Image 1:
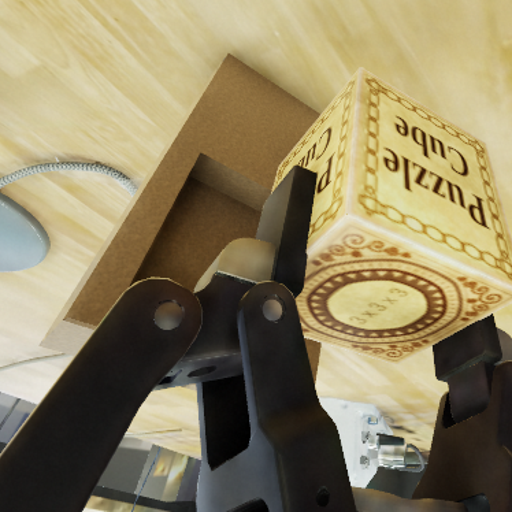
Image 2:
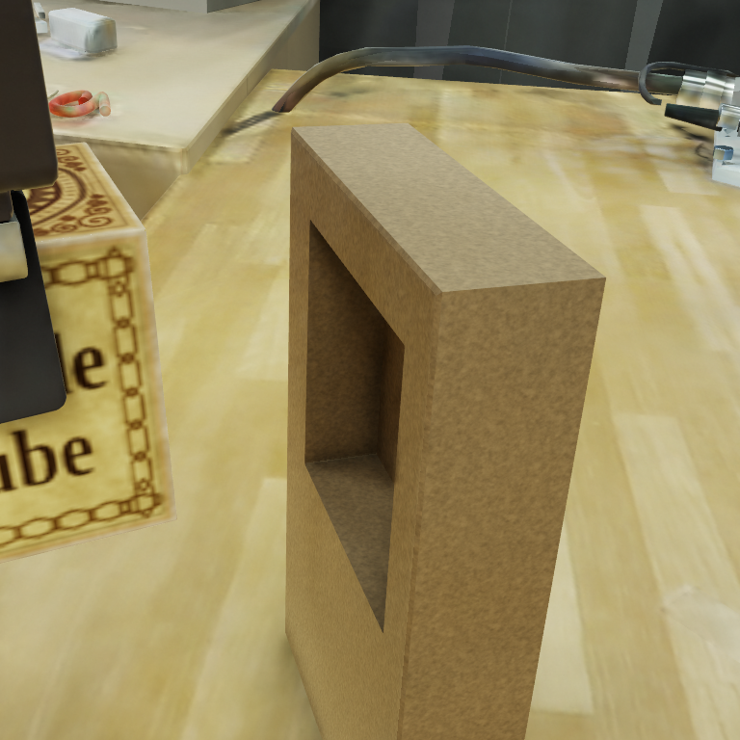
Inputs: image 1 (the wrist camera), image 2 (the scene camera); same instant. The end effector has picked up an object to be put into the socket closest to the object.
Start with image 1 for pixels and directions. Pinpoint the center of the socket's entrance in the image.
(238, 241)

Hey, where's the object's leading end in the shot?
(332, 257)

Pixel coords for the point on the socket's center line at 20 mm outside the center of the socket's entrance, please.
(263, 221)

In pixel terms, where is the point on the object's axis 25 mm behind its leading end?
(372, 223)

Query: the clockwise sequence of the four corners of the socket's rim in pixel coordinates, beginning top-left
(200, 152), (310, 212), (282, 343), (128, 286)

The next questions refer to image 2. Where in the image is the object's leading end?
(130, 322)

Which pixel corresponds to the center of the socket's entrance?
(344, 416)

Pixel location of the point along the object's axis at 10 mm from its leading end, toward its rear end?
(79, 331)

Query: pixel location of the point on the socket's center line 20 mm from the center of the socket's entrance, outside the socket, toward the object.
(247, 428)

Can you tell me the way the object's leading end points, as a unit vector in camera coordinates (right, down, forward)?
[0.92, -0.19, 0.36]

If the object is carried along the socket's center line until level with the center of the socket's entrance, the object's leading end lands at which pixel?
(318, 305)

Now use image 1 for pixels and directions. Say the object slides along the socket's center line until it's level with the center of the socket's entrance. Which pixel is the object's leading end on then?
(274, 294)

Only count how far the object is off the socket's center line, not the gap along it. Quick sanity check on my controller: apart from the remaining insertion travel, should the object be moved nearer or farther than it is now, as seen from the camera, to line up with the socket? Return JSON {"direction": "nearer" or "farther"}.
{"direction": "nearer"}

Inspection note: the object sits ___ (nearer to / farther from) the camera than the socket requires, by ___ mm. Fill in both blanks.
Farther from, 0.7 mm

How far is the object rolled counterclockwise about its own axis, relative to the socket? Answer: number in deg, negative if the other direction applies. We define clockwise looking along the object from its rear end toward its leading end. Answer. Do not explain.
1

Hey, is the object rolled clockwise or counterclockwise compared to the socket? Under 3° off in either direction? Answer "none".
none

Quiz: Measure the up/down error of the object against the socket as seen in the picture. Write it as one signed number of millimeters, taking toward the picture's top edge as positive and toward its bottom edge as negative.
-26.4 mm

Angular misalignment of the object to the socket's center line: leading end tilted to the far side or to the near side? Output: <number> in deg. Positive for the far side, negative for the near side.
2

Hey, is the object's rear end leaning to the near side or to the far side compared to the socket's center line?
Near side

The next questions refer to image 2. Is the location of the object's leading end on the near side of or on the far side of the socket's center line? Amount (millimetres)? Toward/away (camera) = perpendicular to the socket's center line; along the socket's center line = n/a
11.9 mm to the far side

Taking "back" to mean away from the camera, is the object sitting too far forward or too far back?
too far back
